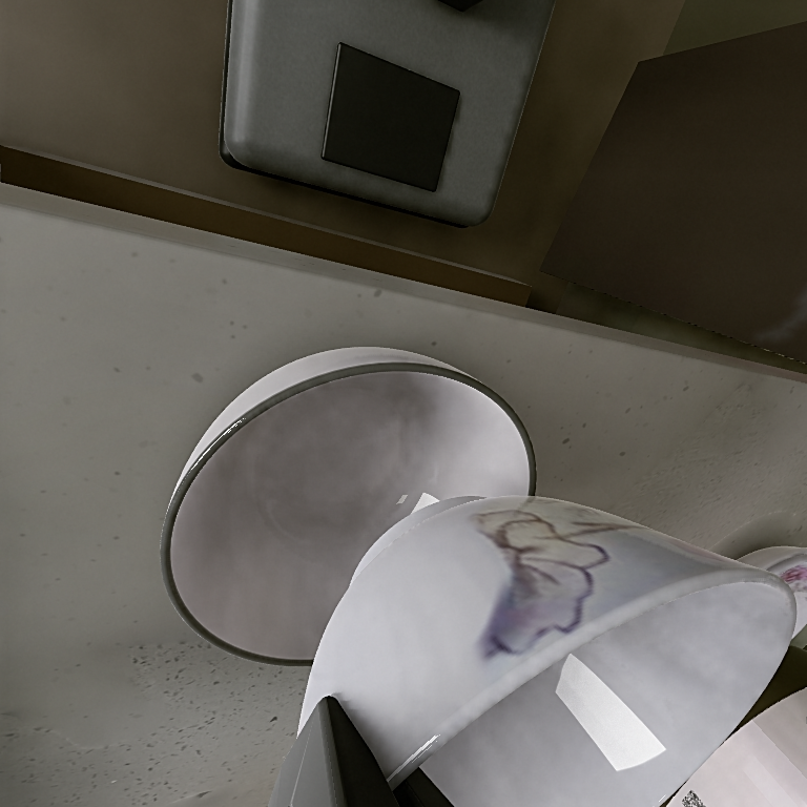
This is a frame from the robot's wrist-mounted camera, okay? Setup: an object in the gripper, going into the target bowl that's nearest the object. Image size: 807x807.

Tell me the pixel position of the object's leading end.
[438, 573]
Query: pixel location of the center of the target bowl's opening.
[374, 539]
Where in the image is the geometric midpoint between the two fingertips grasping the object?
[325, 732]
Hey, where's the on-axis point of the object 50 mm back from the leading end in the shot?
[545, 751]
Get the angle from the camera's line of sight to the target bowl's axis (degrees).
47 degrees
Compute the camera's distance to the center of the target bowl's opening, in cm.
13.5 cm
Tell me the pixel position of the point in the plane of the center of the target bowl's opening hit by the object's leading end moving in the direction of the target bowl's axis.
[428, 553]
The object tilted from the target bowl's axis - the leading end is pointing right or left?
Left
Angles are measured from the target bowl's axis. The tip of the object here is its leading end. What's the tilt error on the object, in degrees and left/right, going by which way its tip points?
3° left
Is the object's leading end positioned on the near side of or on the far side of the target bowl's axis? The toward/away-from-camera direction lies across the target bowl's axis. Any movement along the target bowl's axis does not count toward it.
Far side
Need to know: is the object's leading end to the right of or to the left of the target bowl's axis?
Right
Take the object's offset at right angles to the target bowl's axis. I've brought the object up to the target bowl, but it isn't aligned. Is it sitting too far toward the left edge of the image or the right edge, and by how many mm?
The right edge, 13 mm
